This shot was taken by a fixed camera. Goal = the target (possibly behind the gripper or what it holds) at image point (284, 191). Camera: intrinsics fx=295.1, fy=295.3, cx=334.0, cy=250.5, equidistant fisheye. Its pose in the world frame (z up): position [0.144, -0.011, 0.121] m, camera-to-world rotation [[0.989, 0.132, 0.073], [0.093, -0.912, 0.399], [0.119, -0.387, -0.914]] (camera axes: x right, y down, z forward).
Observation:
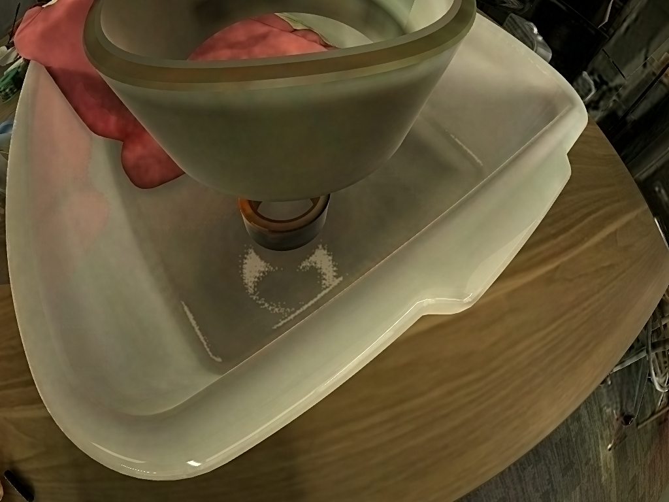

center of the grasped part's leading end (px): [281, 77]
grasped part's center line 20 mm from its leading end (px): [278, 31]
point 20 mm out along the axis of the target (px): [283, 166]
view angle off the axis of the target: 34.3°
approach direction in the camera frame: [-0.12, 0.39, 0.91]
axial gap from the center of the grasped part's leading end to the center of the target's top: 66.9 mm
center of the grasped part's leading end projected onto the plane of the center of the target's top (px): [284, 192]
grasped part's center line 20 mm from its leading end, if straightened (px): [282, 22]
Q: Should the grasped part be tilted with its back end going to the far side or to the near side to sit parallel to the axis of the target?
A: far side
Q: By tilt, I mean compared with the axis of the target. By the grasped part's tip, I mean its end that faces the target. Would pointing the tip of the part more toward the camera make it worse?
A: No
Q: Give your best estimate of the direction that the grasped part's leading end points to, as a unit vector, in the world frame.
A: [0.00, 0.24, -0.97]
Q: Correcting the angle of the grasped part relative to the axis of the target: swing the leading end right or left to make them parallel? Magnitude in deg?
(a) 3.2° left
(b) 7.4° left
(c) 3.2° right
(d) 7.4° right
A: a
